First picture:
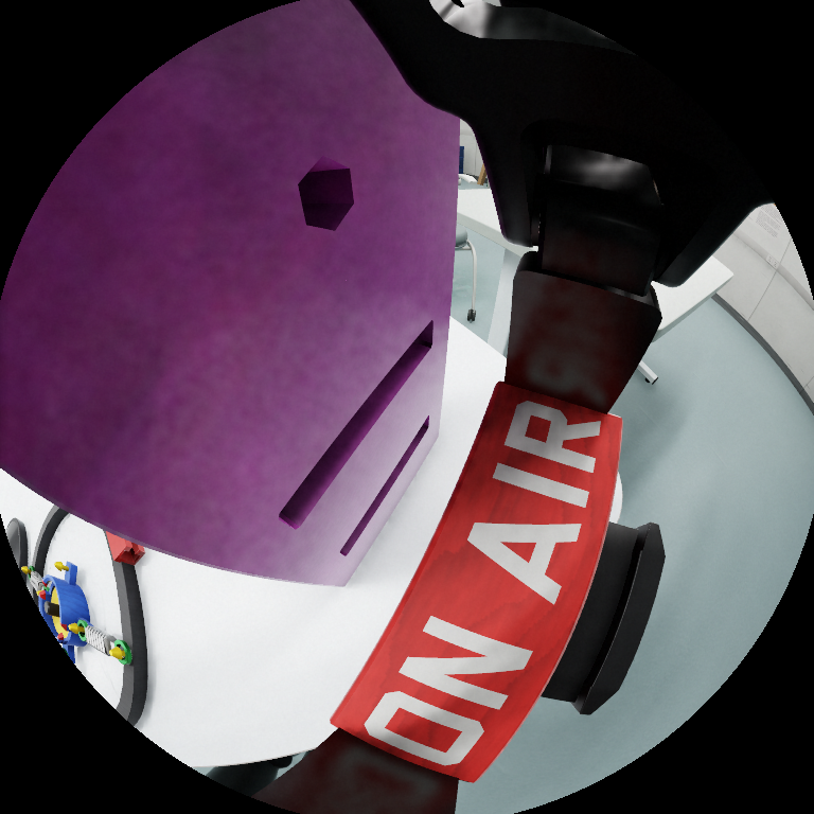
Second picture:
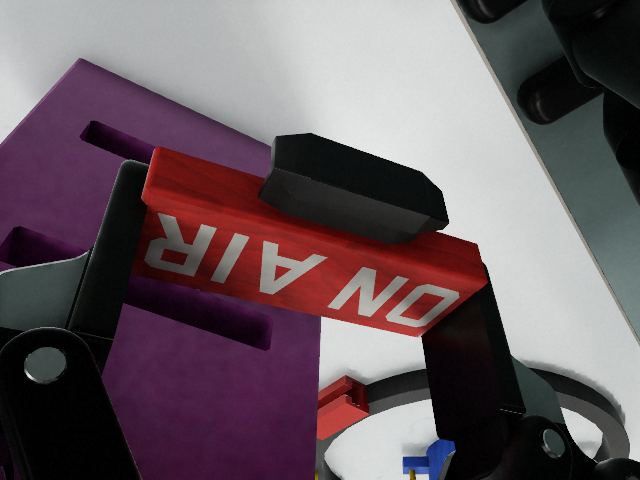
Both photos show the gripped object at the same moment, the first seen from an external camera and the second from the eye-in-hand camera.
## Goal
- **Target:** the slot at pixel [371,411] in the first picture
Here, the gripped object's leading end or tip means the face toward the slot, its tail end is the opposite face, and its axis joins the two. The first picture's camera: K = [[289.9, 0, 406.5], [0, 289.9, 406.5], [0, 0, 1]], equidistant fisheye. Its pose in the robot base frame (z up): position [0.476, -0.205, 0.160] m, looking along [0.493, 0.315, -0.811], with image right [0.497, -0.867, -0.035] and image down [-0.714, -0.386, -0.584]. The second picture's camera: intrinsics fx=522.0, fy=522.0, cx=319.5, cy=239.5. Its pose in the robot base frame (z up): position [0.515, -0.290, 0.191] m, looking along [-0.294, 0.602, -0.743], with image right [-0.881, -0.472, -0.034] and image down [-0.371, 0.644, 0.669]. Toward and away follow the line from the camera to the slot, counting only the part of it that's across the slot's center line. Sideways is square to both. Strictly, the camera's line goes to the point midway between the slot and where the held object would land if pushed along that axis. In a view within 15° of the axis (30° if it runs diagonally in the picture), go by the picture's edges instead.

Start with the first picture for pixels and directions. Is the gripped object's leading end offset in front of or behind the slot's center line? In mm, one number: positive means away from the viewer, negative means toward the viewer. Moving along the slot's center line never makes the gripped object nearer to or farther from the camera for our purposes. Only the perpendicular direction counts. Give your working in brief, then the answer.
The first picture: leading end at (426, 558), slot at (371, 411)
The second picture: leading end at (286, 289), slot at (148, 291)
Let g be the gap along the axis, d the offset away from the first picture's camera, and s the offset downward in the first picture
s ≈ 22.9 mm
In the first picture it looks 19.2 mm out along the axis: 0.91 g + 0.41 d - 0.07 s = 19.2
In the second picture it looks 12.3 mm out along the axis: 0.63 g + 0.72 d + 0.29 s = 12.3
Solving: g = 31.9 mm, d = -20.0 mm
=> -20.0

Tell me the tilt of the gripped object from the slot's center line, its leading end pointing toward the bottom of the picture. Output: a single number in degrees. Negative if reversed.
5

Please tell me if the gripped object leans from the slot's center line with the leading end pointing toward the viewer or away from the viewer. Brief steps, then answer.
Leading end at (426, 558)
30 mm back along its center line: (581, 611)
If it were straight, that would be at (570, 618)
The difference has a component of 7.5 px toward the viewer
At about 2.54 px/mm, that's 7.5 / 2.54 = 3.0 mm
Its tail end leans asin(3.0 / 30) = 6° that way, so its leading end points away from the viewer
=> away

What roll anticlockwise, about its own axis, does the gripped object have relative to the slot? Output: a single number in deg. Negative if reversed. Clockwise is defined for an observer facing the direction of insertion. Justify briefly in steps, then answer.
Across its leading end, its midline runs from (337, 712) to (495, 392)
Matched to the slot, that would run from (328, 720) to (494, 404)
So it's rolled about 7° anticlockwise
=> 7
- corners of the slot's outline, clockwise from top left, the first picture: (433, 318), (432, 346), (297, 530), (276, 518)
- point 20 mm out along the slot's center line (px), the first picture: (437, 441)
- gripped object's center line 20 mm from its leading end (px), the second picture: (321, 241)
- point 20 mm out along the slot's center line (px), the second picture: (170, 244)
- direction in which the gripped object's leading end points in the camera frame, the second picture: [-0.42, 0.58, 0.70]
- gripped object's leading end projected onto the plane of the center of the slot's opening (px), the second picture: (236, 357)
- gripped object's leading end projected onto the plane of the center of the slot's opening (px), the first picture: (292, 476)
